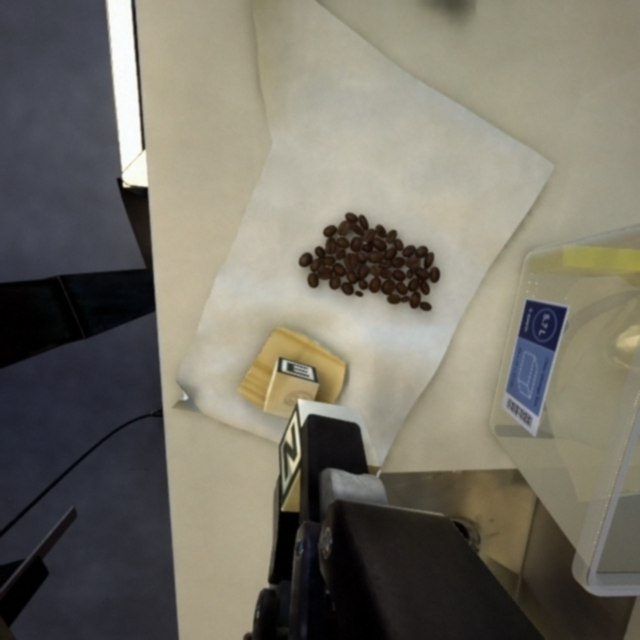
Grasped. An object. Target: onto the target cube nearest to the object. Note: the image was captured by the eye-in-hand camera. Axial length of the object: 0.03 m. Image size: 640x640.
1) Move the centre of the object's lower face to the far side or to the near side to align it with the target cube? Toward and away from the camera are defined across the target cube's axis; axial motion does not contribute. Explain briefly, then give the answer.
Leading end at (318, 427), target cube at (291, 398)
Gap along the axis ≈ 55.2 mm
Pushed straight on, it lands at (310, 380)
Its miss has a component of 16.4 px to the near side
Scale that way ≈ 1.46 px/mm
Offset = 16.4 / 1.46 = 11.2 mm
Answer: Far side
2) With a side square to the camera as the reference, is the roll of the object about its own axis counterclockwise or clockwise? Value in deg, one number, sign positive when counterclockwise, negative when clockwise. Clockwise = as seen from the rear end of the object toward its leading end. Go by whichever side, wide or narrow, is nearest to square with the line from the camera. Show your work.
Across its leading end, its midline runs from (287, 423) to (347, 432)
Square to the camera, that would run from (286, 434) to (350, 421)
So it's rolled about 27° clockwise
Answer: -27
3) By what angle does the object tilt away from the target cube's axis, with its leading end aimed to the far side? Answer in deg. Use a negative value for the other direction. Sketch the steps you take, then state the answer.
If it were straight, the object would be seen about 31° from end-on
It's seen about 47° from end-on
Its rear end leans 47 - 31 = 16° to the far side, so its leading end points to the near side
Answer: -16
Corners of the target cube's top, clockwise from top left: (275, 371), (320, 383), (306, 424), (262, 413)
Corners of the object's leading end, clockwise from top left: (297, 397), (359, 408), (336, 453), (278, 446)
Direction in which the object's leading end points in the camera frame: [-0.15, -0.45, 0.88]
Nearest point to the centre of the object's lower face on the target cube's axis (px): (291, 452)
